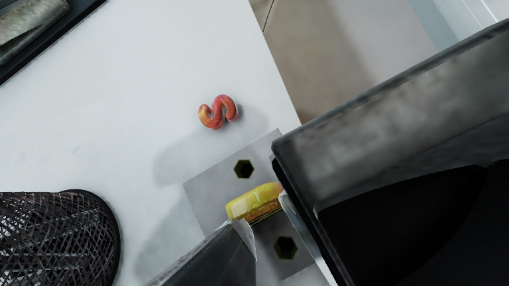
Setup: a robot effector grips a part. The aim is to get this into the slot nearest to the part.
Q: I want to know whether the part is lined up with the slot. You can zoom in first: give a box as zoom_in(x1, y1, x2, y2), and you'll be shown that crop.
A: zoom_in(200, 150, 330, 280)
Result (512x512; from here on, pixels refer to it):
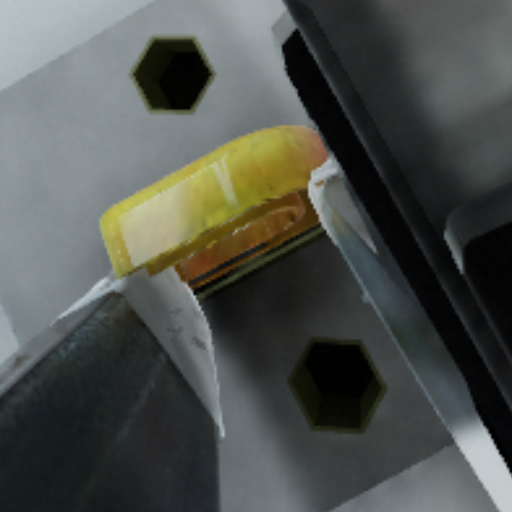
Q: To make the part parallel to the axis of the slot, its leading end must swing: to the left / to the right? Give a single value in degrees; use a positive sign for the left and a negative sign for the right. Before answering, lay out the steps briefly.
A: Leading end at (261, 219)
20 mm back along its center line: (201, 193)
If it were straight, that would be at (234, 235)
The difference has a component of 34.4 px to the left
At about 10.08 px/mm, that's 34.4 / 10.08 = 3.4 mm
Its rear end leans asin(3.4 / 20) = 10° that way, so its leading end points to the right
Final answer: 10
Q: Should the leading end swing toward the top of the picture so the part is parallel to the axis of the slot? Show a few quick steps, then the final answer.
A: Leading end at (261, 219)
20 mm back along its center line: (201, 193)
If it were straight, that would be at (234, 235)
The difference has a component of 40.9 px toward the top of the picture
At about 10.64 px/mm, that's 40.9 / 10.64 = 3.8 mm
Its rear end leans asin(3.8 / 20) = 11° that way, so its leading end points toward the bottom of the picture
Final answer: Yes
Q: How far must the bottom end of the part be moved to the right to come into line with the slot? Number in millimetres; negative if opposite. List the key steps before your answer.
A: Leading end at (261, 219), slot at (249, 221)
Gap along the axis ≈ 1.4 mm
Pushed straight in, it lands at (262, 218)
Its miss has a component of 13.0 px to the right
Scale that way ≈ 8.21 px/mm
Offset = 13.0 / 8.21 = 1.6 mm
Final answer: -1.6
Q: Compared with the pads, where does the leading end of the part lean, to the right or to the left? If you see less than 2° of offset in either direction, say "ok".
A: ok
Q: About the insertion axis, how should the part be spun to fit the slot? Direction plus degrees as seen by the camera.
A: CCW 2°
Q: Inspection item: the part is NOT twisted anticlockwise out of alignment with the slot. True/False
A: True
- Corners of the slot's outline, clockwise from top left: (134, 237), (326, 128), (370, 204), (172, 315)
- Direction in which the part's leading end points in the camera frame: [0.34, 0.38, 0.86]
